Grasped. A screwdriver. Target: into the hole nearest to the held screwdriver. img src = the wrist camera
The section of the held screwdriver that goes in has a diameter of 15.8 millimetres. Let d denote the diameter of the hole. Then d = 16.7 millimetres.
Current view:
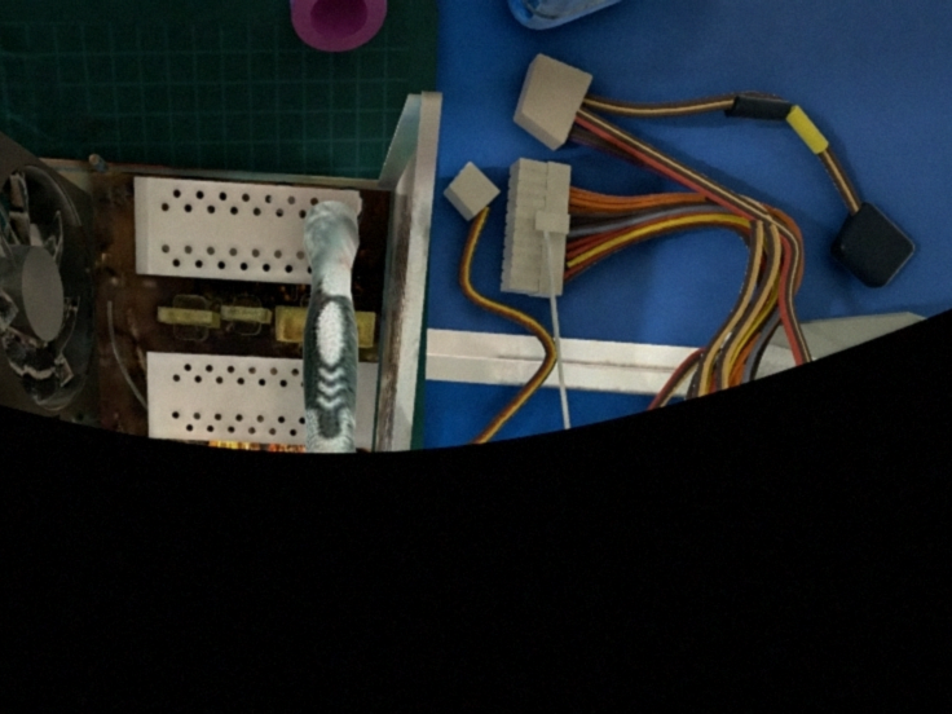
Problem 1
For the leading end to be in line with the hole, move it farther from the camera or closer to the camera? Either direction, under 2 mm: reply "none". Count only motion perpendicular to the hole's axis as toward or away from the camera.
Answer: none
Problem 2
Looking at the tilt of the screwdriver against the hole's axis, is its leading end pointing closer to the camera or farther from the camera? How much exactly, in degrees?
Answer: 14 degrees farther
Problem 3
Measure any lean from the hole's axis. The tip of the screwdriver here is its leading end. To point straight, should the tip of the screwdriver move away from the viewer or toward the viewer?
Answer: toward
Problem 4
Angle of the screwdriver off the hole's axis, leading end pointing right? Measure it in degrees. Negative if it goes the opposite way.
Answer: +3
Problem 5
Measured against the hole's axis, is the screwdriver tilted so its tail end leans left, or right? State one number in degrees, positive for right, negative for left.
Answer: -3
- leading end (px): (331, 217)
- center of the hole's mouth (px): (338, 16)
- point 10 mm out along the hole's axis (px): (340, 51)
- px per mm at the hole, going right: 3.5
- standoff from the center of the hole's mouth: 57 mm
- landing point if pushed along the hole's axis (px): (320, 16)
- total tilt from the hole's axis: 14 degrees
